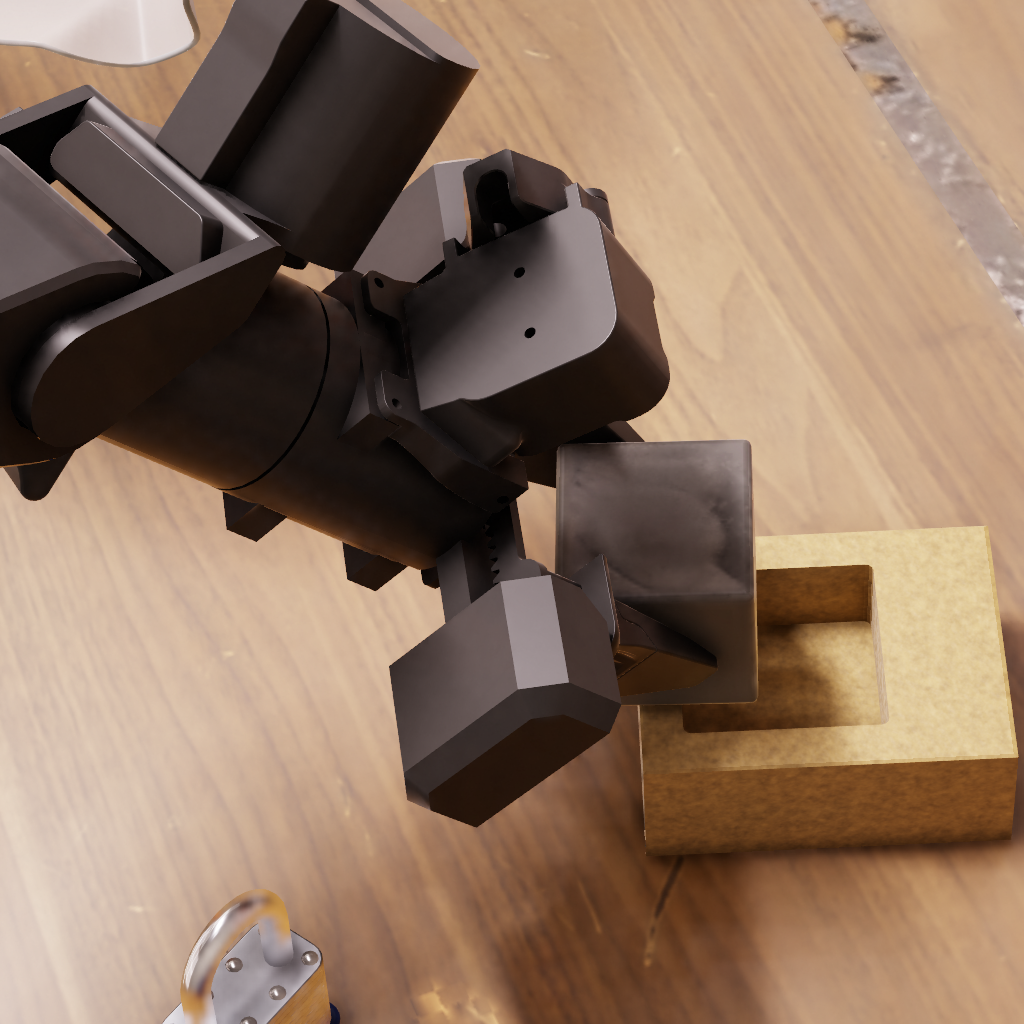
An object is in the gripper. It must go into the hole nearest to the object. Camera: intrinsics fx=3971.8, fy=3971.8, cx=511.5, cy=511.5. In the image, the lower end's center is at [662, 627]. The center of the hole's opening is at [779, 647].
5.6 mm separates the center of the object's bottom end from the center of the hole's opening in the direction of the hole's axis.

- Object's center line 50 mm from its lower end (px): [654, 525]
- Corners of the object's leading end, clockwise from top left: [568, 552], [755, 547], [758, 705], [566, 709]
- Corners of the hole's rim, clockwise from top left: [673, 573], [872, 564], [889, 724], [683, 733]
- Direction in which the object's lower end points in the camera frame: [0.07, 0.58, 0.81]
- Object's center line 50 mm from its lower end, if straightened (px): [659, 514]
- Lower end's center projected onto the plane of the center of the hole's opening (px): [662, 639]

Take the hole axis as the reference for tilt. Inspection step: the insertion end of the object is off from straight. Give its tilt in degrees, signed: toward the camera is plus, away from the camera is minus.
-4°

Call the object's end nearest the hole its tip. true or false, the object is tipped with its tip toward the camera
false

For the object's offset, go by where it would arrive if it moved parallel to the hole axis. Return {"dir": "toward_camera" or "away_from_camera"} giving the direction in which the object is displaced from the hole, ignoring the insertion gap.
{"dir": "away_from_camera"}

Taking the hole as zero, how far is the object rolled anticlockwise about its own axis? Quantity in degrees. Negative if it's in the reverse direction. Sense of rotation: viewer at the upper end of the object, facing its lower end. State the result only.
-3
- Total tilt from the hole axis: 5 degrees
